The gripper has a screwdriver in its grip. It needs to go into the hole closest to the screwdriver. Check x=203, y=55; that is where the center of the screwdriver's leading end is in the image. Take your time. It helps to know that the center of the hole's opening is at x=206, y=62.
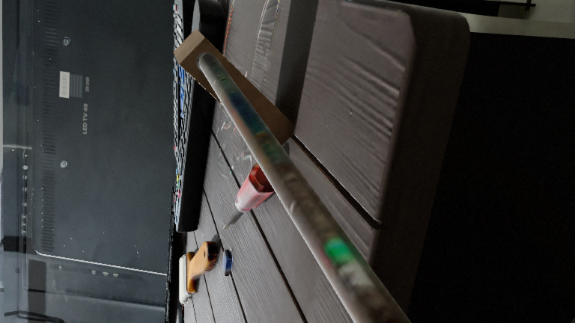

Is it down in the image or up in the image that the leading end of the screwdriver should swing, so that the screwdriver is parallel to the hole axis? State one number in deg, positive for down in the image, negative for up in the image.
6.6
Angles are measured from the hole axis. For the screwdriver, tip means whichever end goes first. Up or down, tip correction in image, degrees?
Down 6.6°
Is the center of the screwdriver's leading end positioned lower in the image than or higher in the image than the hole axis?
Higher
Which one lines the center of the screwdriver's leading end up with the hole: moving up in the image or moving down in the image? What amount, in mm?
Down, 8 mm
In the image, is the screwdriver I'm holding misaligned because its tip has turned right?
No
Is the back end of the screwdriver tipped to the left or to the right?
right
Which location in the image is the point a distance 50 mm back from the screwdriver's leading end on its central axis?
x=240, y=110
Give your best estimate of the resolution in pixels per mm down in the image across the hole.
2.7
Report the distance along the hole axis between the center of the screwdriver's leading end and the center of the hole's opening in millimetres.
Can't tell exactly when looking along the axis: roughly 22 to 45 mm. A side view would help.
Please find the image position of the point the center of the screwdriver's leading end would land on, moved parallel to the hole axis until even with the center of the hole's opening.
x=192, y=41
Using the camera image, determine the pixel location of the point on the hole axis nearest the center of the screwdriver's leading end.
x=219, y=80
